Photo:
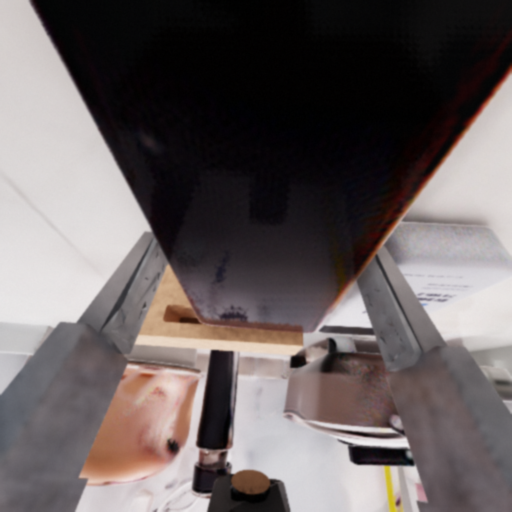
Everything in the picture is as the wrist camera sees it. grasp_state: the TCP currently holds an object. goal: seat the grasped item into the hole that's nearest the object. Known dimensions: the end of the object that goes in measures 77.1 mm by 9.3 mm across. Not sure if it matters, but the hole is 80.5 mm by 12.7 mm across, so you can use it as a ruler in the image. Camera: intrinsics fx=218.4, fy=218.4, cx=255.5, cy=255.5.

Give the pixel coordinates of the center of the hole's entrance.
[221, 316]

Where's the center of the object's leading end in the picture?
[258, 324]

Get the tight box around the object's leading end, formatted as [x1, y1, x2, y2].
[207, 314, 309, 334]

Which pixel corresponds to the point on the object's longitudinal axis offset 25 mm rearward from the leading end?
[259, 309]

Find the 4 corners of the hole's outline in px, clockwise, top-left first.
[167, 304], [278, 310], [278, 329], [162, 321]

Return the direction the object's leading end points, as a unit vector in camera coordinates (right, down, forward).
[-0.02, 0.60, 0.80]

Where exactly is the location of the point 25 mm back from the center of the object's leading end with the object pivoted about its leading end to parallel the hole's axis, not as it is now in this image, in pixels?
[258, 312]

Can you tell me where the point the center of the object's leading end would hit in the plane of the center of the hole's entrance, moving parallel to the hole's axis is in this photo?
[258, 324]

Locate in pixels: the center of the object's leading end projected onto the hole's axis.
[220, 315]

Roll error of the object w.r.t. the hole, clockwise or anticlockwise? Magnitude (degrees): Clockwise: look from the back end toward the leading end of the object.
1° clockwise

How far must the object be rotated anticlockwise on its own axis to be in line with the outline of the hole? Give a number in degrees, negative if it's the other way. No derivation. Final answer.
1

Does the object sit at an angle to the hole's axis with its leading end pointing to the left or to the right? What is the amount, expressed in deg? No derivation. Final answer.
2° left

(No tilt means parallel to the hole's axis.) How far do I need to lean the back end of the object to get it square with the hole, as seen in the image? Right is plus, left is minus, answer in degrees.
-2°

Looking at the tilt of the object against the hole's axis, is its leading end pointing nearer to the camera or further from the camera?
nearer

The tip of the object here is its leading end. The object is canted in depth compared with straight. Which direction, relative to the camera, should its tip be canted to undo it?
Away from the camera

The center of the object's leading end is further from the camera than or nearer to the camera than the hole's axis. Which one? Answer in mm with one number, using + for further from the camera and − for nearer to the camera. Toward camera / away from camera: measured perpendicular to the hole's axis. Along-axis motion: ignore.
-12.8

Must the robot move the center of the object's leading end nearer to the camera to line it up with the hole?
no
